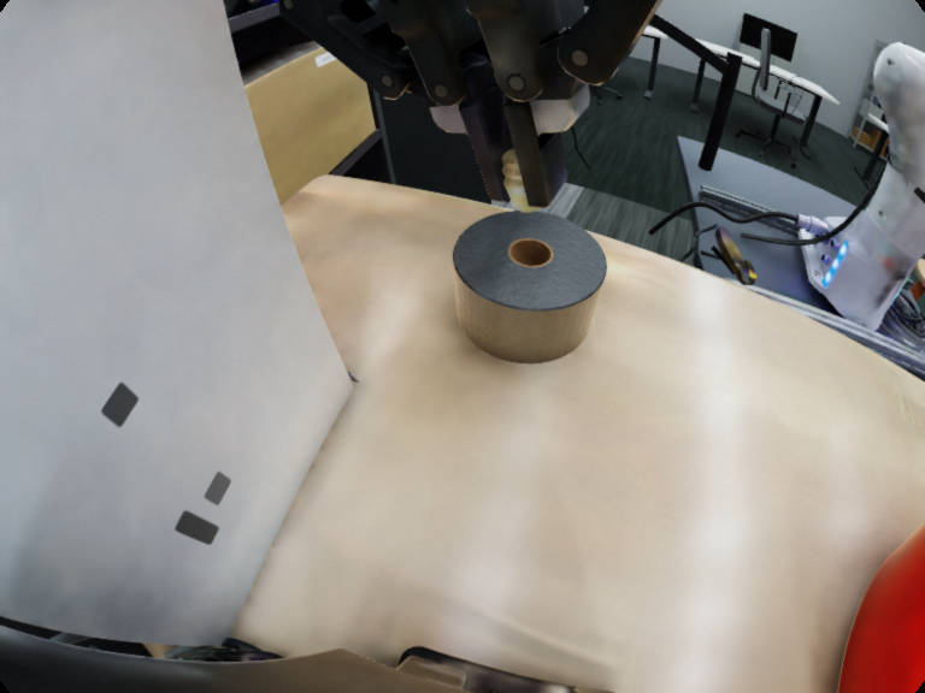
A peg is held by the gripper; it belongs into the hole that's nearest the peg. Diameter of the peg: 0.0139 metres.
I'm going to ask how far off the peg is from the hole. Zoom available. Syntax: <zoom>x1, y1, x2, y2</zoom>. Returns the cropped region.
<zoom>440, 110, 610, 280</zoom>
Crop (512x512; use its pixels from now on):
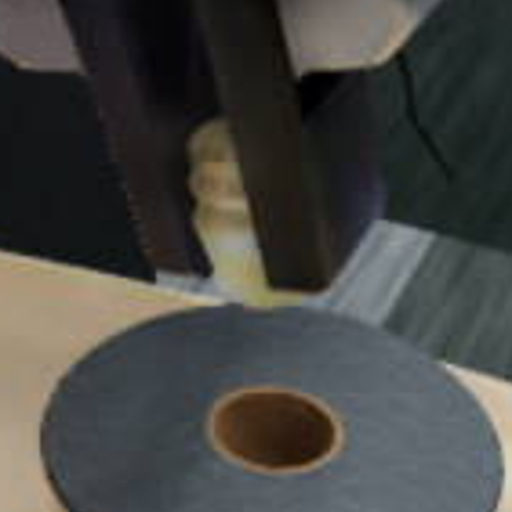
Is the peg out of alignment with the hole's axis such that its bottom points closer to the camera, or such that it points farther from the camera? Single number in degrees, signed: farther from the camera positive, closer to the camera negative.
13
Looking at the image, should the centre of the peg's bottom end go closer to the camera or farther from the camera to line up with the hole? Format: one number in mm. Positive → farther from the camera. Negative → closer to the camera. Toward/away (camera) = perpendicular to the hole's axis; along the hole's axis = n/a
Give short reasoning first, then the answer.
Bottom at (276, 270), hole at (274, 428)
Gap along the axis ≈ 16.9 mm
Pushed straight in, it lands at (267, 382)
Its miss has a component of 44.8 px farther from the camera
Scale that way ≈ 4.91 px/mm
Offset = 44.8 / 4.91 = 9.1 mm
Final answer: -9.1
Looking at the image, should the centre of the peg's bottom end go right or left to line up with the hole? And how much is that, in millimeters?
right, 1.4 mm
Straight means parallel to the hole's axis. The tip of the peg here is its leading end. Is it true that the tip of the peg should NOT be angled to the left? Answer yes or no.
no
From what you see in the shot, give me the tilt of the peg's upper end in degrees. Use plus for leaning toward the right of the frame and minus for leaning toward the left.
-18°
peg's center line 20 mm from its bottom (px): (227, 143)
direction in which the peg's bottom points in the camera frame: [0.38, 0.42, 0.82]
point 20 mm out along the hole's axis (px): (287, 290)
